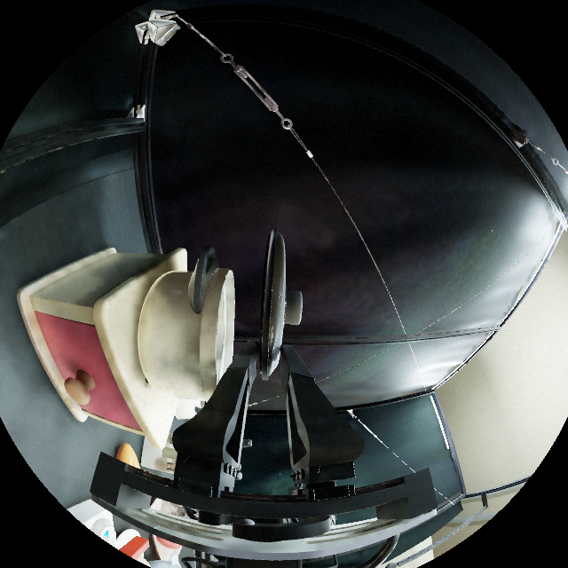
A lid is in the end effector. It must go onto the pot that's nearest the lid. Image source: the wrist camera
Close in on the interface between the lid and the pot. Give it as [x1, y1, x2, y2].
[90, 140, 440, 490]
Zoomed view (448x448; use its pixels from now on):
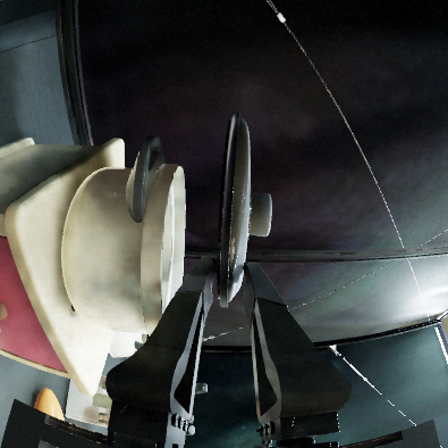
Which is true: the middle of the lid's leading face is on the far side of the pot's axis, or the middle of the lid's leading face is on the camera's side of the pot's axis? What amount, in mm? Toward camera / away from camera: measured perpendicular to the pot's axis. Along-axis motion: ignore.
Can't tell exactly from this view: somewhere between 24 mm to the camera's side and 2 mm to the camera's side. I'd look again from closer, or from another side.
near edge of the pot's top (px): (161, 264)
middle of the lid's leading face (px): (224, 209)
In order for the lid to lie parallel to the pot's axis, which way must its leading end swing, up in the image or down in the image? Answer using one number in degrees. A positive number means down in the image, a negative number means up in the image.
0.7
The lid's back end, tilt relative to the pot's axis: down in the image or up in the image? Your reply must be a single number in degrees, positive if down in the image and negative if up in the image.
0.7
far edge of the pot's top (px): (184, 249)
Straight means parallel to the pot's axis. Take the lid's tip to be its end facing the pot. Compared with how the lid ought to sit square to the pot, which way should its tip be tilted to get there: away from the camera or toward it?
Toward it
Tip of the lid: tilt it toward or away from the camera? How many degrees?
Toward, 5.1°
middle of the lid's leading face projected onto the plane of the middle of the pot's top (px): (177, 206)
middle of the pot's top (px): (176, 254)
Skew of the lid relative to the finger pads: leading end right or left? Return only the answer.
left
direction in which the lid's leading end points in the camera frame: [-1.00, -0.06, -0.04]
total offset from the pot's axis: 32 mm
